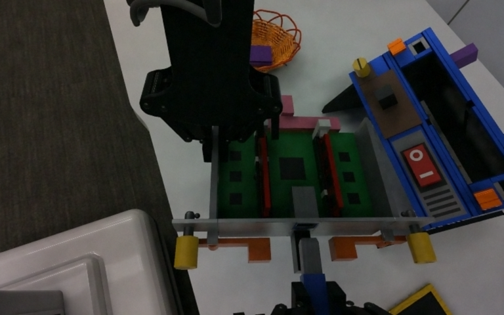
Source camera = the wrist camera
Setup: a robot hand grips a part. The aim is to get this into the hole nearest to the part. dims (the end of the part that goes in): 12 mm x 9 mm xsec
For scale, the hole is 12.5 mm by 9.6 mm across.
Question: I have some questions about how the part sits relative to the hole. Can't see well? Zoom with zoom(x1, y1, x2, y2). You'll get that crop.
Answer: zoom(260, 200, 370, 310)
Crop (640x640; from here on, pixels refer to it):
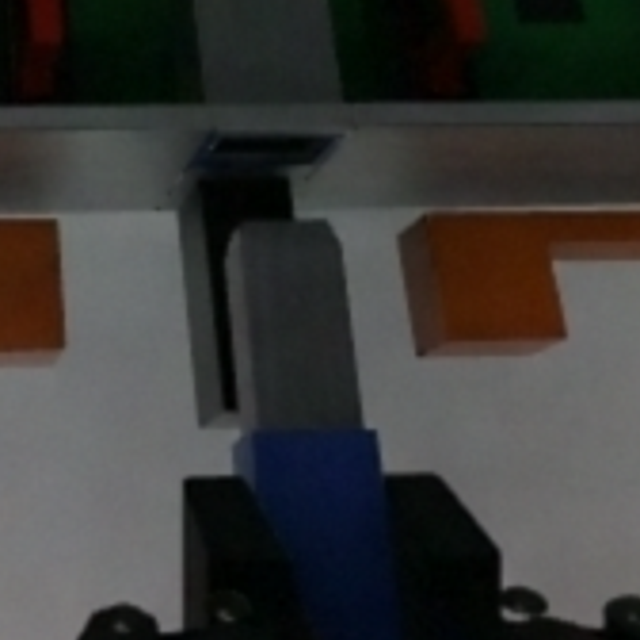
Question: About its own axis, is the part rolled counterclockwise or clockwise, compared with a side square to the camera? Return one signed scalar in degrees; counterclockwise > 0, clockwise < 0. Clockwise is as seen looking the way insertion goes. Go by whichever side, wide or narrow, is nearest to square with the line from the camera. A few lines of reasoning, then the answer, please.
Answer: Across its leading end, its midline runs from [233, 226] to [325, 225]
Square to the camera, that would run from [232, 229] to [326, 223]
So it's rolled about 14° clockwise
Answer: -14
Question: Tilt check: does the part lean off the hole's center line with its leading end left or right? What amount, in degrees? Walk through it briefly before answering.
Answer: Leading end at [279, 226]
30 mm back along its center line: [309, 504]
If it were straight, that would be at [314, 503]
The difference has a component of 4.3 px left
At about 9.23 px/mm, that's 4.3 / 9.23 = 0.5 mm
Its rear end leans asin(0.5 / 30) = 1° that way, so its leading end points right
Answer: 1° right
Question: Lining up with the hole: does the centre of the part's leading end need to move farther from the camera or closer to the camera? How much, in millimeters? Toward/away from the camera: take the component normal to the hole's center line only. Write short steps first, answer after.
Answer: Leading end at [279, 226], hole at [265, 152]
Gap along the axis ≈ 9.4 mm
Pushed straight in, it lands at [269, 147]
Its miss has a component of 4.3 px closer to the camera
Scale that way ≈ 2.3 px/mm
Offset = 4.3 / 2.3 = 1.9 mm
Answer: 1.9 mm farther
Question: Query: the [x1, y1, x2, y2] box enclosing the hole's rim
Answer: [204, 139, 329, 164]
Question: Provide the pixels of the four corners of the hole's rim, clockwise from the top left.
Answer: [222, 140], [329, 139], [307, 163], [204, 164]
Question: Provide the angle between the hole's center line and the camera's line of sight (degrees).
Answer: 74
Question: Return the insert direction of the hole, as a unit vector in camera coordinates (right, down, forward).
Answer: [-0.03, -0.87, 0.50]
